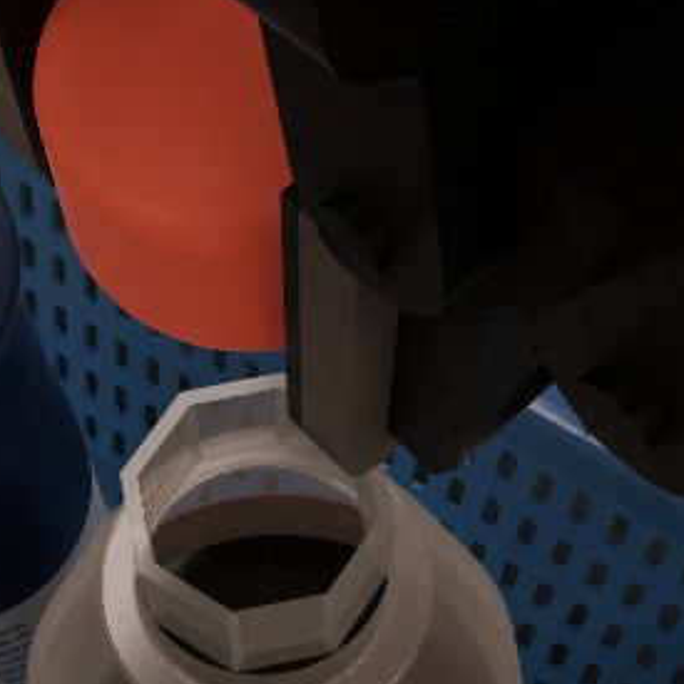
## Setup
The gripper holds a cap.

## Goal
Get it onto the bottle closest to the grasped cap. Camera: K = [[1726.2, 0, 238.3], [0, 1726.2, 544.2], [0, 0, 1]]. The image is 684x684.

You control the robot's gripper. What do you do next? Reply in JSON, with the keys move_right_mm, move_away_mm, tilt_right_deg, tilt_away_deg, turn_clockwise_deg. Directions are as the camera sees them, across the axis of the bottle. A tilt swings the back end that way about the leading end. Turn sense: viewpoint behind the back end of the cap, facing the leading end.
{"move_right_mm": -1.7, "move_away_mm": -16.4, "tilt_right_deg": 1, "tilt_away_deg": 0, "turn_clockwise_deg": 0}
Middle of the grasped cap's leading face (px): x=254, y=189
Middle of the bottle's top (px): x=256, y=496
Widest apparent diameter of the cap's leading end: 378 px
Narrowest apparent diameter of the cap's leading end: 323 px
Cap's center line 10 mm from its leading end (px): x=247, y=113
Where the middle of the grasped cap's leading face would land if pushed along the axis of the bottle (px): x=262, y=326
